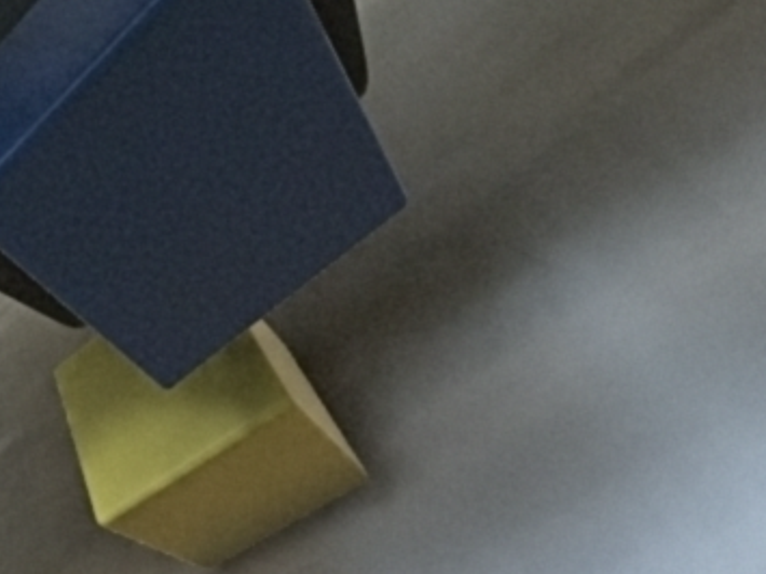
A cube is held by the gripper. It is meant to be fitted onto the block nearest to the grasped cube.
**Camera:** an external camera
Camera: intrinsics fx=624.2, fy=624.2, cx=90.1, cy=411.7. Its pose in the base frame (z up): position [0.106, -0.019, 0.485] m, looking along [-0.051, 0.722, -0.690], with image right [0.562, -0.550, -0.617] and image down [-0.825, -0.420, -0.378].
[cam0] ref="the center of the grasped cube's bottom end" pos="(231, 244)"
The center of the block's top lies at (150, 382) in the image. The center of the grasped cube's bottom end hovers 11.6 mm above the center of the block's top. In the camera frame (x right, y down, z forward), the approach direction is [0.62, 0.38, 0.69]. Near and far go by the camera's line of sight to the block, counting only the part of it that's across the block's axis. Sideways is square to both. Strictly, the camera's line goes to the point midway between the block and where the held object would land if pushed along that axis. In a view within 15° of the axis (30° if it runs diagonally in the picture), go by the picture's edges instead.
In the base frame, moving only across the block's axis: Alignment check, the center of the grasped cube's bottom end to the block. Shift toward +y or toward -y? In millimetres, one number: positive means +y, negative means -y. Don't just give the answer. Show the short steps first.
Move toward the bottom of the picture ≈ 17.1 mm, along [-0.98, 0.22, 0.00]
Move away from the viewer ≈ 5.8 mm, along [0.22, 0.98, 0.00]
y: 17.1 × 0.22 + 5.8 × 0.98 = 9.4 mm
Answer: +9.4
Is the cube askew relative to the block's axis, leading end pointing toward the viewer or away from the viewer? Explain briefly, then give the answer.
Leading end at (231, 244)
20 mm back along its center line: (105, 89)
If it were straight, that would be at (113, 101)
The difference has a component of 16.3 px away from the viewer
At about 6.2 px/mm, that's 16.3 / 6.2 = 2.6 mm
Its rear end leans asin(2.6 / 20) = 7° that way, so its leading end points toward the viewer
Answer: toward
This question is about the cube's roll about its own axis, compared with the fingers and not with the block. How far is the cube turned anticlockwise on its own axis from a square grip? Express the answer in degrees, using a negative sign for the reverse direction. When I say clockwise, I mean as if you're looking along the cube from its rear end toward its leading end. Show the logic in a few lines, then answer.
Across its leading end, its midline runs from (135, 325) to (341, 152)
Square in the fingers, that would run from (134, 323) to (342, 153)
So it's rolled about 1° anticlockwise
Answer: +1
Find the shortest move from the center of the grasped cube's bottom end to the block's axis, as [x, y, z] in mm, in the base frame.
[-15.4, 9.4, 0.0]
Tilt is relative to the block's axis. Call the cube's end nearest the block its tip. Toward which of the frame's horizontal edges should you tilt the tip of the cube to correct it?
Toward the top edge
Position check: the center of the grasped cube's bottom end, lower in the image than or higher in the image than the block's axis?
higher
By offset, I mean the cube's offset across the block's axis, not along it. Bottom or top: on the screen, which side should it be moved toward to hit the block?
bottom
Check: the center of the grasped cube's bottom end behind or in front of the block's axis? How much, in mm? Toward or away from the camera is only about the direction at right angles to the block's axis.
5.8 mm in front
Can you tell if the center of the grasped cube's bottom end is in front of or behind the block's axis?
in front
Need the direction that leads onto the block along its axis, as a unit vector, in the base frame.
[0.00, 0.00, -1.00]
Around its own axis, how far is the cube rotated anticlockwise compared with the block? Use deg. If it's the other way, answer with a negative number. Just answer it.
+3
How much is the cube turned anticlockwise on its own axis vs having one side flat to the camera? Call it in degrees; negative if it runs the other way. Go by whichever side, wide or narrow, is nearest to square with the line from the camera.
0
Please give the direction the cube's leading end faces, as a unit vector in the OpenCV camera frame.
[0.65, 0.47, 0.60]
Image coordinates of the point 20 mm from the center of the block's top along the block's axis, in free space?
(43, 303)
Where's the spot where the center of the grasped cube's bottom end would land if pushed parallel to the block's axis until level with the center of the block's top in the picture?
(278, 302)
